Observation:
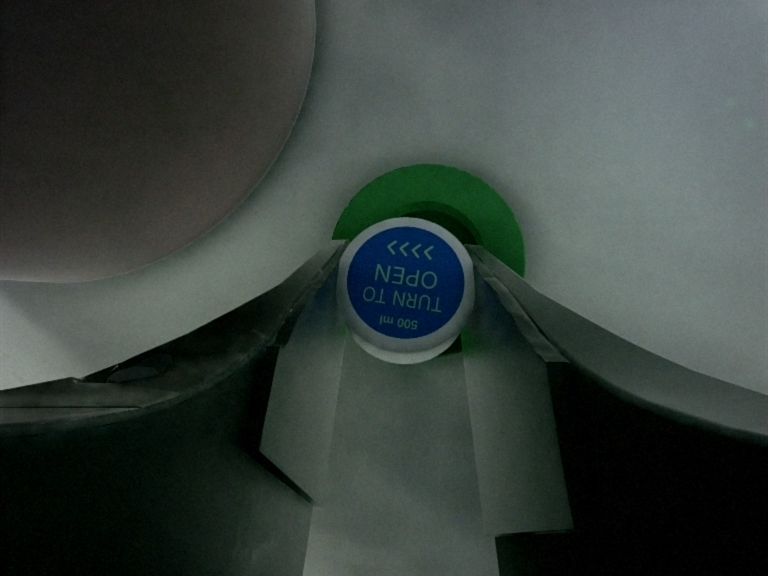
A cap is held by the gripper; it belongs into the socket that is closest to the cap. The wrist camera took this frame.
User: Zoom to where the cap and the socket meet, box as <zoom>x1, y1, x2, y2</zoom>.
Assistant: <zoom>220, 100, 540, 420</zoom>
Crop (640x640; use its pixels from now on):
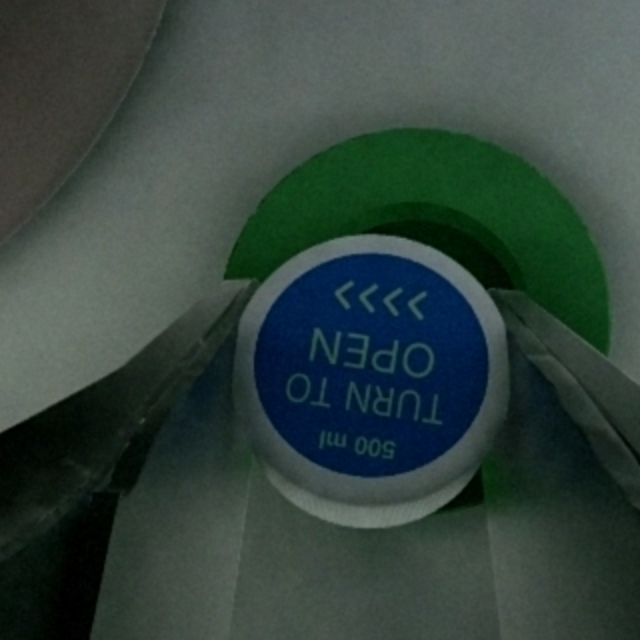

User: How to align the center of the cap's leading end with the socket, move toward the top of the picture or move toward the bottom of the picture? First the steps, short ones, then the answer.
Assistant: Leading end at x=368, y=401, socket at x=411, y=317
Gap along the axis ≈ 14.0 mm
Pushed straight in, it lands at x=374, y=408
Its miss has a component of 91.4 px toward the bottom of the picture
Scale that way ≈ 7.35 px/mm
Offset = 91.4 / 7.35 = 12.4 mm
Answer: Up

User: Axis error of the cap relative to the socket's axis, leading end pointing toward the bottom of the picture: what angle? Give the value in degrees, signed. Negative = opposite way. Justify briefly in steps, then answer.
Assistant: Leading end at x=368, y=401
10 mm back along its center line: x=370, y=378
If it were straight, that would be at x=364, y=395
The difference has a component of 17.0 px toward the top of the picture
At about 9.05 px/mm, that's 17.0 / 9.05 = 1.9 mm
Its tail end leans asin(1.9 / 10) = 11° that way, so its leading end points toward the bottom of the picture
Answer: 11

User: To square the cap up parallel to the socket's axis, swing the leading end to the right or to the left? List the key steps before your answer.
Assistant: Leading end at x=368, y=401
10 mm back along its center line: x=370, y=378
If it were straight, that would be at x=364, y=395
The difference has a component of 5.8 px to the right
At about 9.08 px/mm, that's 5.8 / 9.08 = 0.6 mm
Its tail end leans asin(0.6 / 10) = 3° that way, so its leading end points to the left
Answer: Right

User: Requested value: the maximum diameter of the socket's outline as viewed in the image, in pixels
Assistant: 237 px

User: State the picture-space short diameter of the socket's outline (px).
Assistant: 232 px

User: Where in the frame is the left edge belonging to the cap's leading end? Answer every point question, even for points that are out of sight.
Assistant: x=243, y=400

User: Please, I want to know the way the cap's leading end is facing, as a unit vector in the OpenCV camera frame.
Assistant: [0.03, 0.28, 0.96]

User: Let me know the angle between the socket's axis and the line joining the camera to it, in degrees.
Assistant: 9 degrees
